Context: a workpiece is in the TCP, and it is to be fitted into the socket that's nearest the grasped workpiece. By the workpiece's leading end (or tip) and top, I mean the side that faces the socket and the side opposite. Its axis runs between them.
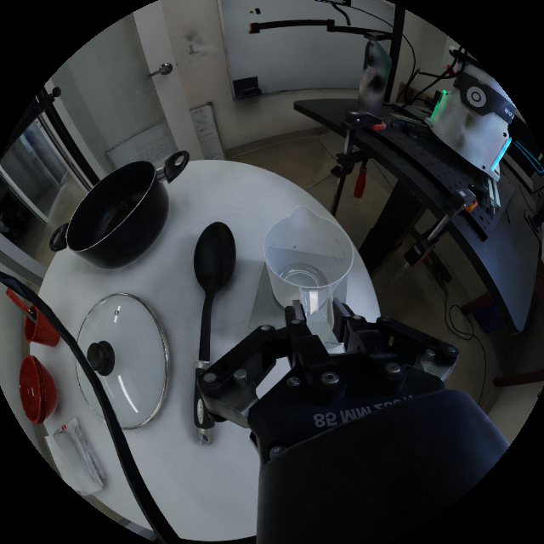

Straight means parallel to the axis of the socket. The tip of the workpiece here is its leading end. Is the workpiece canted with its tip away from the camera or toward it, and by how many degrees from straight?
Tip toward the camera, 5°

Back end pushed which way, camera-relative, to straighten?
Toward the camera.

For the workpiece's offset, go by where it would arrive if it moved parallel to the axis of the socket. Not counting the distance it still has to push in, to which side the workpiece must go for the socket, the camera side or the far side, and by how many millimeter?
To the far side, 4 mm.

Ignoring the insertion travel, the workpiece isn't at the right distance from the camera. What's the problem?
It's too close to the camera.

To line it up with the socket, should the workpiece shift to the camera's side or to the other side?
the other side
